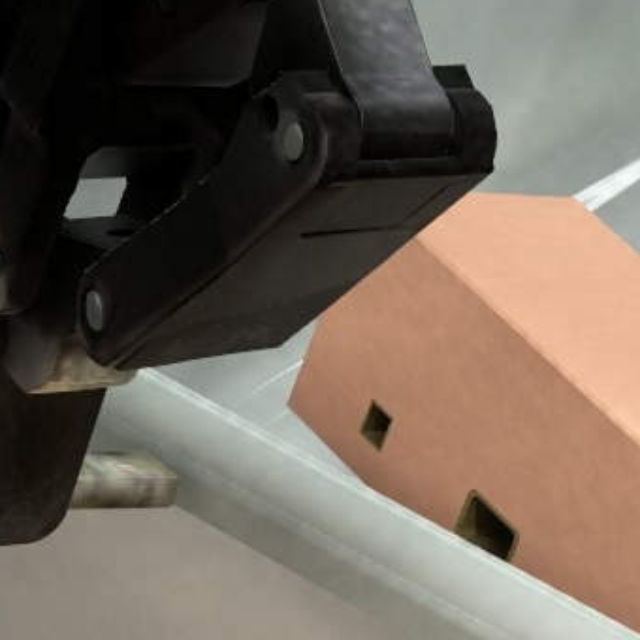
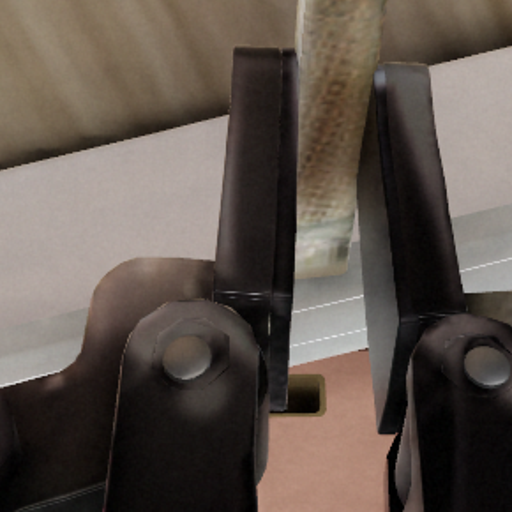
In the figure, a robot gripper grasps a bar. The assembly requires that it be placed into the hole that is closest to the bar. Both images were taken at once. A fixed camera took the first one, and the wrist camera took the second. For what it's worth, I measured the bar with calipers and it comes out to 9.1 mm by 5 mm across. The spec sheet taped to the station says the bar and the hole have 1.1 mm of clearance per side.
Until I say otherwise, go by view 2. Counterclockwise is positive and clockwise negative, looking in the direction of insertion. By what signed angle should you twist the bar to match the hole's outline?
-7°
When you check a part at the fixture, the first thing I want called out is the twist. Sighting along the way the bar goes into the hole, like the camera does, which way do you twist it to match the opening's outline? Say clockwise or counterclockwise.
clockwise
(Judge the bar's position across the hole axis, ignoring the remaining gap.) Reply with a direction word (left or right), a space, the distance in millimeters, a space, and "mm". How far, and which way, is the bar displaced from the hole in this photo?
right 1.5 mm
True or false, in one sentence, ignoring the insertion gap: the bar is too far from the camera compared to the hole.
False, it is not too far from the camera.
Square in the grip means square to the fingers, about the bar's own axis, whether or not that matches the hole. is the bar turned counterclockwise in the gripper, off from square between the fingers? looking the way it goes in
yes
